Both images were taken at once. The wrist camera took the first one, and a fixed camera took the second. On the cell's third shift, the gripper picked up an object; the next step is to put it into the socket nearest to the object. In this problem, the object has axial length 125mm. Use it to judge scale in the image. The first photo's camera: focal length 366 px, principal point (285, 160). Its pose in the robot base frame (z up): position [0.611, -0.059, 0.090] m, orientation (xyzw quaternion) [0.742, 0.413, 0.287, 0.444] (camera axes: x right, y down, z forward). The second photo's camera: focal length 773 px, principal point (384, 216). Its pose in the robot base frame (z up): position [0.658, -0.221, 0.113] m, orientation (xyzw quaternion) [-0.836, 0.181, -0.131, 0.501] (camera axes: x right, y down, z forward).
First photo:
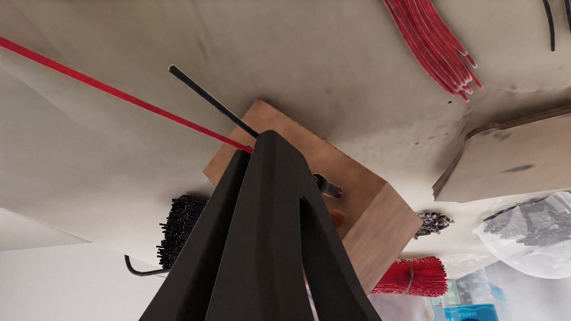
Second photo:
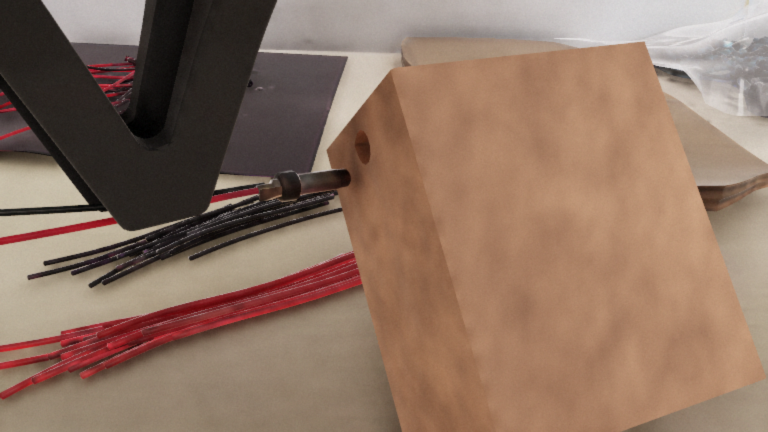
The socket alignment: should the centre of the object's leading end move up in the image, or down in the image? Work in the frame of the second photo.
Up
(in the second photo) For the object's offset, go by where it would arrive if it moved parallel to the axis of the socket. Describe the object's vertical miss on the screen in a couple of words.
Too far down
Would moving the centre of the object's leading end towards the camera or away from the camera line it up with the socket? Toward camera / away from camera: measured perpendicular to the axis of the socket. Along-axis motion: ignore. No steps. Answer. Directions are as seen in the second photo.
Towards
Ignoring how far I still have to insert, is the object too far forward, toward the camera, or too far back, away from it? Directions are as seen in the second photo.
It's too far back.
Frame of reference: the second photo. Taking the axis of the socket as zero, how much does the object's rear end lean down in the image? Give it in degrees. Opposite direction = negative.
-1
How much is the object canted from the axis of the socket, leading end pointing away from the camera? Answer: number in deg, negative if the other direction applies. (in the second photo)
+6
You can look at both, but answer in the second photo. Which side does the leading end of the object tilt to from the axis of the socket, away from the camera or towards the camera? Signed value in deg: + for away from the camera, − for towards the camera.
+6
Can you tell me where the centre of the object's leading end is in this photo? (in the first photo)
(338, 193)
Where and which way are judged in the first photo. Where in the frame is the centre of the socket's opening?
(334, 218)
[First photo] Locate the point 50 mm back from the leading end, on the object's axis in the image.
(230, 141)
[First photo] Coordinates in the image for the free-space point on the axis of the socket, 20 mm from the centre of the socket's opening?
(305, 201)
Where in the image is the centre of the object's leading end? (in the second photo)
(348, 177)
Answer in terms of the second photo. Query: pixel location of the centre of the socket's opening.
(362, 146)
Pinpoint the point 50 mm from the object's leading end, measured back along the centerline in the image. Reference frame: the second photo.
(78, 217)
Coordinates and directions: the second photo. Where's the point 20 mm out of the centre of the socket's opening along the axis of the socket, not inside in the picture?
(259, 162)
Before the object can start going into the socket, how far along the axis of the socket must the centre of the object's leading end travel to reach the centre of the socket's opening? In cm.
0.1 cm
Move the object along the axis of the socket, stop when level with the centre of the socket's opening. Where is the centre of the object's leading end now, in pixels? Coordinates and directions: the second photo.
(355, 176)
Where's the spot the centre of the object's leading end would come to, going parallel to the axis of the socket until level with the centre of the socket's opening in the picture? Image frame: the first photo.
(340, 194)
